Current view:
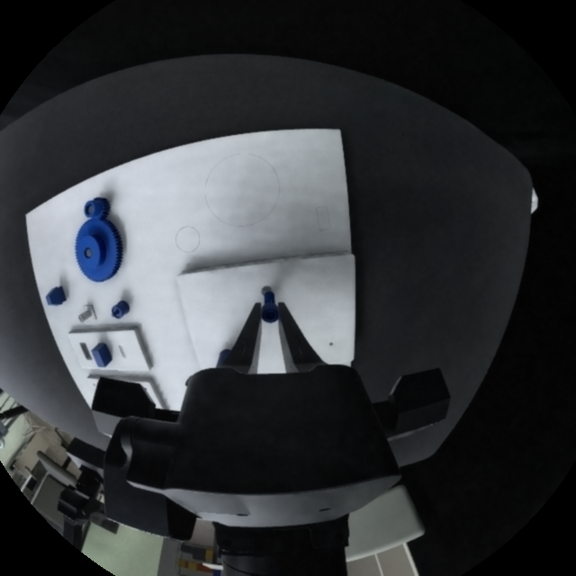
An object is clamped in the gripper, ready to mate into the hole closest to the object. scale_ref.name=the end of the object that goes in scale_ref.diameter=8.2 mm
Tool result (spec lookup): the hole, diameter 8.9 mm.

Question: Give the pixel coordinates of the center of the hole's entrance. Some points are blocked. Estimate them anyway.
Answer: (267, 291)

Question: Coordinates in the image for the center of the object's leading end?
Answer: (269, 295)

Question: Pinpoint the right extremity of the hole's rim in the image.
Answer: (272, 291)

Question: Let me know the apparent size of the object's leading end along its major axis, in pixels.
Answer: 10

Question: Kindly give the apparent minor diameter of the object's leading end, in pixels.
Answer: 9

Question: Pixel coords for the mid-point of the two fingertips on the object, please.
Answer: (268, 306)

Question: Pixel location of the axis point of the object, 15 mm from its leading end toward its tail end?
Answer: (269, 305)

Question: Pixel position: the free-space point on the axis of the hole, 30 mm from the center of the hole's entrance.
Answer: (266, 304)

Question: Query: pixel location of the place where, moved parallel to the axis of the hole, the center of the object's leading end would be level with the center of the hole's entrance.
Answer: (269, 294)

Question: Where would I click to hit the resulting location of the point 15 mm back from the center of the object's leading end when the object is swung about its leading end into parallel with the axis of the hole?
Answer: (269, 301)

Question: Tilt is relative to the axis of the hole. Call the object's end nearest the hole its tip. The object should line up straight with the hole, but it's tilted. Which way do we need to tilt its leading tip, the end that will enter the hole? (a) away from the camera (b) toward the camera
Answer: a

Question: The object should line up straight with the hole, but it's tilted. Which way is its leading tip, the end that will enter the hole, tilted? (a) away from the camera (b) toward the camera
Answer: b

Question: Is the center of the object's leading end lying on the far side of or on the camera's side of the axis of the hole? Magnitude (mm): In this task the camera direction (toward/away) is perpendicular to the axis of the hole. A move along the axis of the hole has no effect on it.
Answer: 2.6 mm to the far side

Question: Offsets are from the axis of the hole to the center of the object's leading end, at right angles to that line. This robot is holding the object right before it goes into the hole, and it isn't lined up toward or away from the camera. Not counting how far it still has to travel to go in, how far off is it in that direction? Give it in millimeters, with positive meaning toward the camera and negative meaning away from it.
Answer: -2.6 mm

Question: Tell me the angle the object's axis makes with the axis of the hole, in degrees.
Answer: 12
